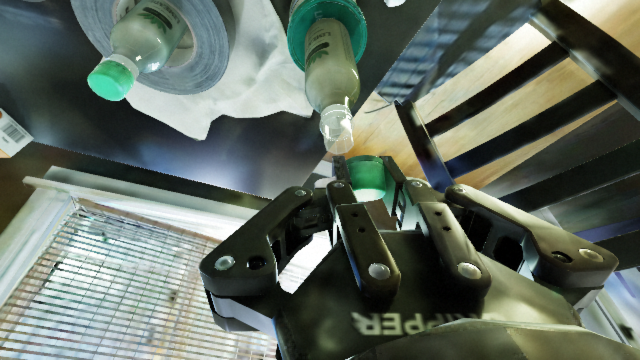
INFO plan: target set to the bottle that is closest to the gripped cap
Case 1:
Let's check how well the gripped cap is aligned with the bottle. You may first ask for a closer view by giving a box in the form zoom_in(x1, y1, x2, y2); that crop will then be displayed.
zoom_in(300, 90, 410, 200)
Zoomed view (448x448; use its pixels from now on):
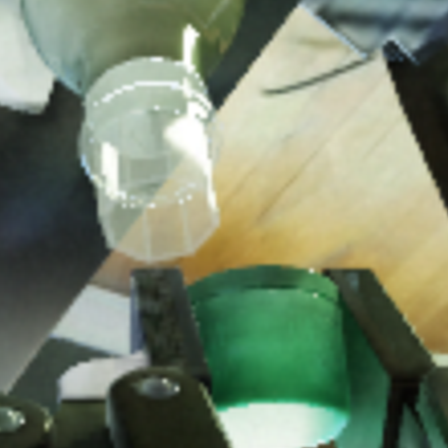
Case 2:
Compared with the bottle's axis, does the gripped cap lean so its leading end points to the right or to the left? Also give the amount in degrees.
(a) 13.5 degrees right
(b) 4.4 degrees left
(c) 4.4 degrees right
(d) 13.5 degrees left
c
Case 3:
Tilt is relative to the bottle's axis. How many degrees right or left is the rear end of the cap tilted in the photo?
4.4° left.
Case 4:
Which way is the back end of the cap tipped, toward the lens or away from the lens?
Away from the lens
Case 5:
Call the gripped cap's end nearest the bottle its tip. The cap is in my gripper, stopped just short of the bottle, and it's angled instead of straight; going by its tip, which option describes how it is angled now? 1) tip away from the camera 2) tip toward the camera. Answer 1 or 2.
2
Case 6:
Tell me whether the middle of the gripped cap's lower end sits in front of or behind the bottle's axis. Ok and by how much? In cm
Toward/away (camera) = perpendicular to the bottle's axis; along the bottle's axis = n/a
in front, 0.12 cm
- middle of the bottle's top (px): (159, 219)
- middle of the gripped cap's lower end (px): (254, 302)
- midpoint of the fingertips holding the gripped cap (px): (246, 323)
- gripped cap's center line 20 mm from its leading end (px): (264, 425)
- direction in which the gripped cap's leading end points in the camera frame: [-0.01, -0.92, 0.39]
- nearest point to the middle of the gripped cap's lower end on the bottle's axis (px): (171, 320)
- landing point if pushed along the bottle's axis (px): (236, 201)
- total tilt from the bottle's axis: 16.0 degrees
